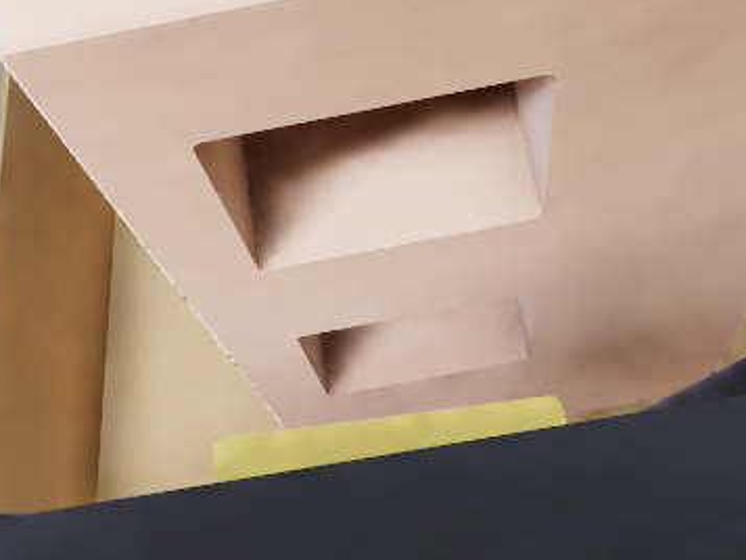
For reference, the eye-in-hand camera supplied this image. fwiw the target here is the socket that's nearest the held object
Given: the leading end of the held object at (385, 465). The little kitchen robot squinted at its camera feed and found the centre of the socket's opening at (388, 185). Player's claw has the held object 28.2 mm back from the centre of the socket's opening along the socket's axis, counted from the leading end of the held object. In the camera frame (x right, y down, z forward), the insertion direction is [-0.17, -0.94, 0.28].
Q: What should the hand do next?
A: Tilt the held object's back end 5 degrees further from the camera, pivoting on its leading end. Twist it 7 degrees anticlockwise, as seen from its back end. Shift the held object 5.1 mm to the right. Then guide it straight in.
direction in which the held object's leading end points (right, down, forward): [-0.14, -0.92, 0.37]
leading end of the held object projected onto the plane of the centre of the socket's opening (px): (338, 193)
